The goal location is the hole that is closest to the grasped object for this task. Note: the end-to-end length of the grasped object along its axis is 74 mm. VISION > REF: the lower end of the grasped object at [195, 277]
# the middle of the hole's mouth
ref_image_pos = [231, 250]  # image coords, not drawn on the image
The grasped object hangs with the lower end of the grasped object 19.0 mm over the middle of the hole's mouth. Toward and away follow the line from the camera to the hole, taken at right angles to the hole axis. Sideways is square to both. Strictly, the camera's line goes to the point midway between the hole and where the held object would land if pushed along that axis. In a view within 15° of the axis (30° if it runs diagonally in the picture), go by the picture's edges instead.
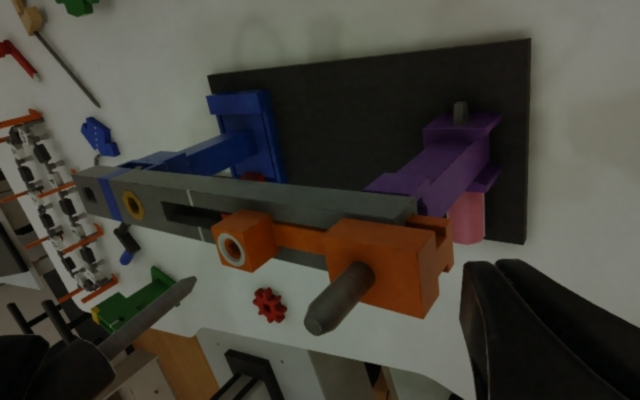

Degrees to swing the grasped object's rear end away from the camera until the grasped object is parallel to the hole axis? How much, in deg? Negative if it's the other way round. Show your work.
If it were straight, the grasped object would be seen about 63° from end-on
It's seen about 62° from end-on
Its rear end leans 63 - 62 = 1° closer to the camera, so its leading end points farther from the camera
Final answer: 1
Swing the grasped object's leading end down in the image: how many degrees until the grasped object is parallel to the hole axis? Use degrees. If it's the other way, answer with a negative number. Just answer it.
5
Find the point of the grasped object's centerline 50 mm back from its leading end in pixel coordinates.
[66, 385]
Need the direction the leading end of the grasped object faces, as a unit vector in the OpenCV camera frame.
[0.51, -0.46, 0.73]
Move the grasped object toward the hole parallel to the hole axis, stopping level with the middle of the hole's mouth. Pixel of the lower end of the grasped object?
[232, 252]
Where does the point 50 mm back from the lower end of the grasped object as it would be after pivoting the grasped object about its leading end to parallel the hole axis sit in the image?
[56, 373]
